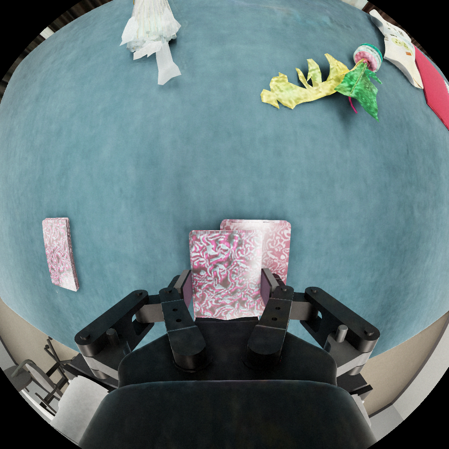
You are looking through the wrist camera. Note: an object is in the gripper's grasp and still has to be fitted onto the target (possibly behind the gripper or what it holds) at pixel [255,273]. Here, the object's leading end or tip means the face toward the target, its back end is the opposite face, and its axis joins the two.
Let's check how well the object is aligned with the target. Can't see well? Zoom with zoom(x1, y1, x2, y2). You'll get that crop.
zoom(110, 190, 310, 390)
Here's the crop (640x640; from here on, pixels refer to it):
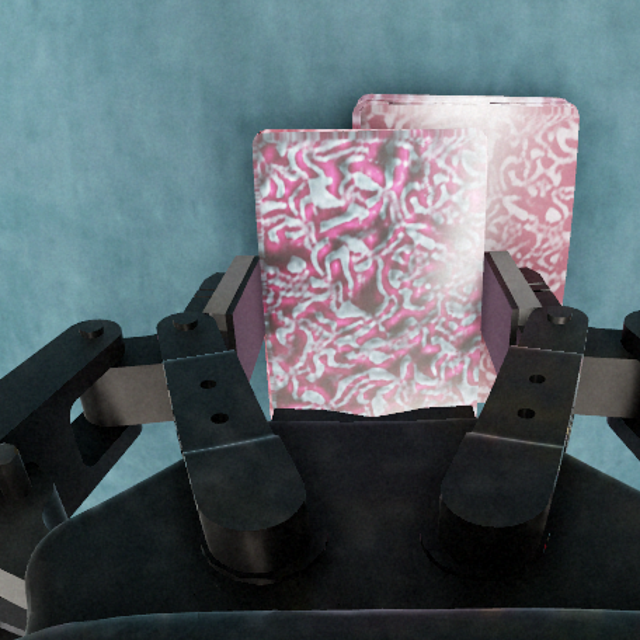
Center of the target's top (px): (464, 269)
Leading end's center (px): (371, 298)
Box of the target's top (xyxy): [355, 102, 581, 405]
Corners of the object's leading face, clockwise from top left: (255, 130), (487, 129), (470, 430), (272, 430)
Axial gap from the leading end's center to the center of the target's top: 5.2 mm
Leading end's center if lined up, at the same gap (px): (467, 276)
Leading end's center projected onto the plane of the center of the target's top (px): (371, 290)
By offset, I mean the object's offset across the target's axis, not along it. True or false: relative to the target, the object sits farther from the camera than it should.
True
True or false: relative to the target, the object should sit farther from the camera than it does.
False
